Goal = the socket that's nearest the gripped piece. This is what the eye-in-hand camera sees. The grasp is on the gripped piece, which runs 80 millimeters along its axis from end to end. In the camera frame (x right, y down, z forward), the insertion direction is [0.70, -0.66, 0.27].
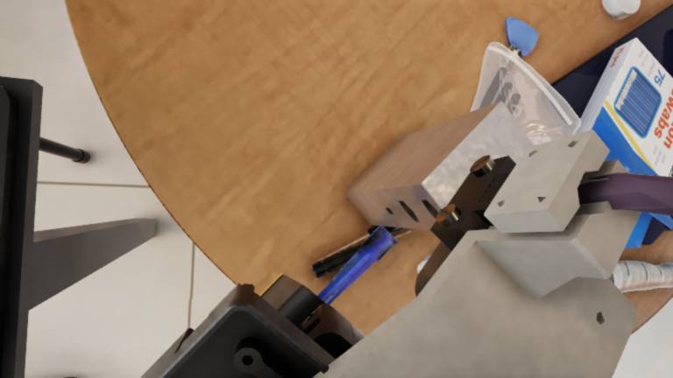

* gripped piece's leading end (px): [389, 233]
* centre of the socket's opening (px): [409, 211]
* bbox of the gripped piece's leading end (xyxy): [380, 224, 398, 241]
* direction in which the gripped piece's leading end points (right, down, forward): [0.70, -0.72, -0.02]
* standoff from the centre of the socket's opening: 13.9 mm
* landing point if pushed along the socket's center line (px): [408, 212]
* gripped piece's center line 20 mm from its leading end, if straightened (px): [360, 263]
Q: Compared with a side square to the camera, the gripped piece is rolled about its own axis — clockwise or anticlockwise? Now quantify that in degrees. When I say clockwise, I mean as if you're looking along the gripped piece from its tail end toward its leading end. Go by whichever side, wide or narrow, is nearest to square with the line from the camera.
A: clockwise, 19°
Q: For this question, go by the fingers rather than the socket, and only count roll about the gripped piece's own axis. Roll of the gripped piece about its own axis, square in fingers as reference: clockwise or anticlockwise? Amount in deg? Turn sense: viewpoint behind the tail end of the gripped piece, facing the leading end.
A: anticlockwise, 1°
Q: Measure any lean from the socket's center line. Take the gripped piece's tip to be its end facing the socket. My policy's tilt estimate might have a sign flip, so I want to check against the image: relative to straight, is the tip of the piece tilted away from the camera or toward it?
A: The tip is tilted toward the camera.
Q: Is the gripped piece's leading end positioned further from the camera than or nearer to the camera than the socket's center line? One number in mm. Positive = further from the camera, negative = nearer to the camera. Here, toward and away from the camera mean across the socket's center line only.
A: 2.0
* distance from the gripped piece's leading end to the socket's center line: 2.0 mm
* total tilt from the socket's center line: 17°
